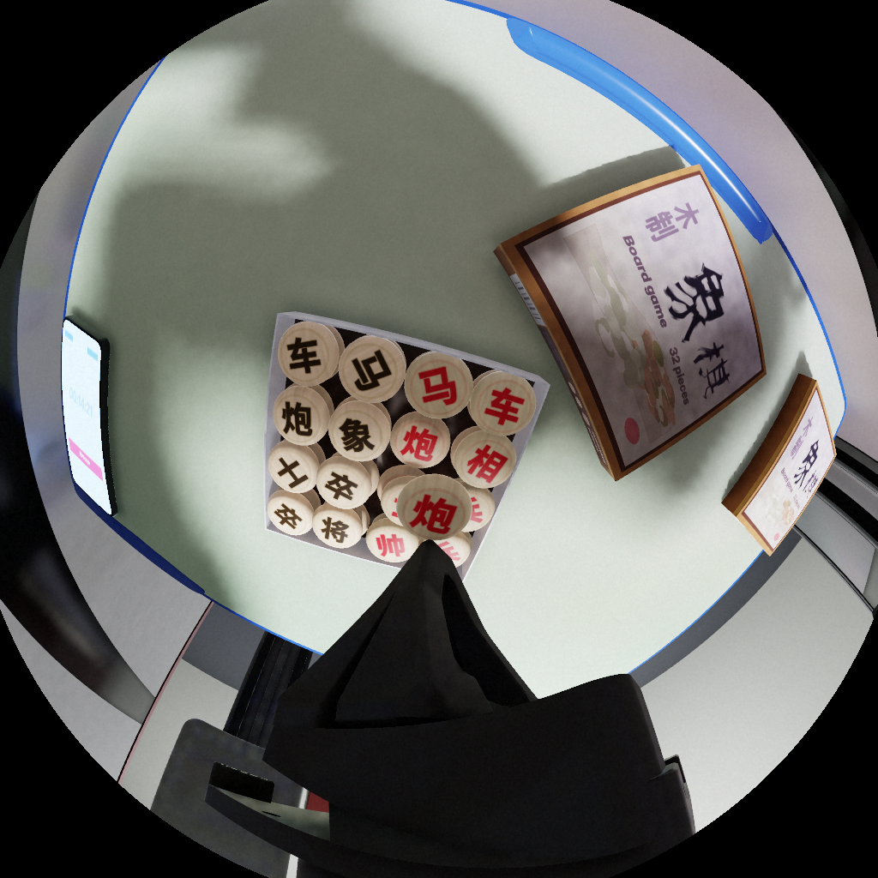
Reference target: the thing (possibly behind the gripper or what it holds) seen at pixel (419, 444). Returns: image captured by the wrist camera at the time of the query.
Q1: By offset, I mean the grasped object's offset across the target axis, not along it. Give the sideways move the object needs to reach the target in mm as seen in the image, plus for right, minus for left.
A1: -8 mm

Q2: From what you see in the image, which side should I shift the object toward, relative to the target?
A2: The left

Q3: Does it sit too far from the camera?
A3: Yes.
